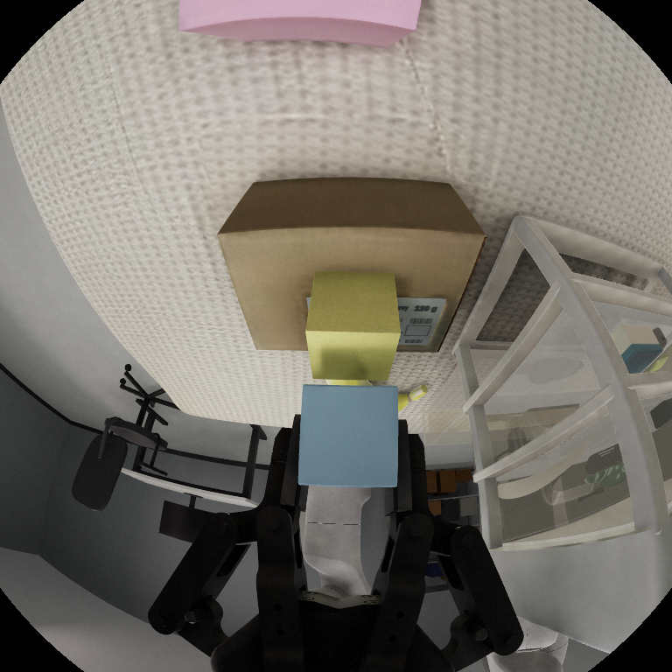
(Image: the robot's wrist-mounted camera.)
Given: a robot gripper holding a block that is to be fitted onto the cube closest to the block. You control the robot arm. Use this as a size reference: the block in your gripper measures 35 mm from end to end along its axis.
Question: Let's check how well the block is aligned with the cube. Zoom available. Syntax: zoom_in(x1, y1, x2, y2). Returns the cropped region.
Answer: zoom_in(250, 270, 460, 480)
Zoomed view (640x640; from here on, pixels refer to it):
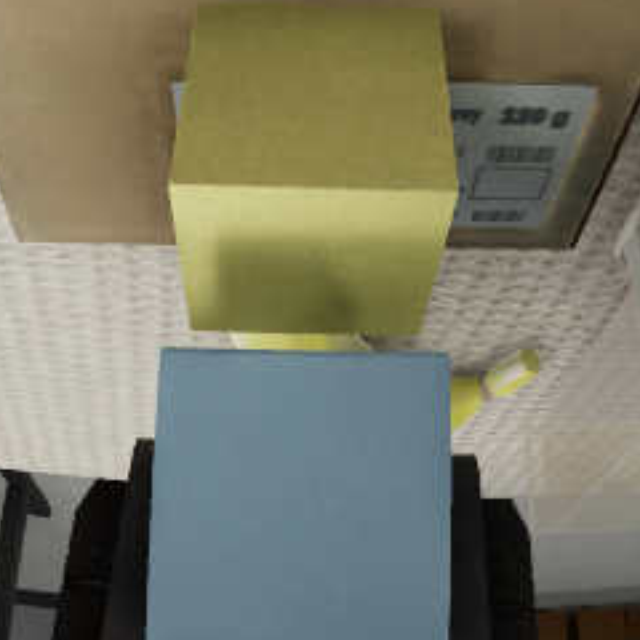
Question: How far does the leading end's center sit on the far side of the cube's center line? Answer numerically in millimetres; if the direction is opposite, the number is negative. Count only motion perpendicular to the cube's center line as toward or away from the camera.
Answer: 5.4
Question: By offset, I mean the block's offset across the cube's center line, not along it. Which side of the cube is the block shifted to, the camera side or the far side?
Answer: The far side, 5.4 mm.
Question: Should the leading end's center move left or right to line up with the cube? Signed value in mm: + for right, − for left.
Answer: 0.4
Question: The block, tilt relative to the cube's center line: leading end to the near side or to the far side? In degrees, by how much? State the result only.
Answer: 19 degrees to the near side
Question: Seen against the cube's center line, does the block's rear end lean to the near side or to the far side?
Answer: Far side
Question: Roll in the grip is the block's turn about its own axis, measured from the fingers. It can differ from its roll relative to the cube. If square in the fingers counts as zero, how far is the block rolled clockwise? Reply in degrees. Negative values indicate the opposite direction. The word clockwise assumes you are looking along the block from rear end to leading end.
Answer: 0
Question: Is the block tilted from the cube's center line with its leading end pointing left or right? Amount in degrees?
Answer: 0 degrees
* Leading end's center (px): x=304, y=371
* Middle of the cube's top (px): x=309, y=270
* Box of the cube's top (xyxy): [166, 184, 460, 337]
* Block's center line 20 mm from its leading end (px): x=300, y=523
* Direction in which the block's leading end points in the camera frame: [0.03, -0.94, 0.34]
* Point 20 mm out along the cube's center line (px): x=307, y=405
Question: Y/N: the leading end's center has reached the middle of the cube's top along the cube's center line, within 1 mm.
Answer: No
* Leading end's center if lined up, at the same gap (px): x=308, y=352
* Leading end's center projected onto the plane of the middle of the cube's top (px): x=306, y=292
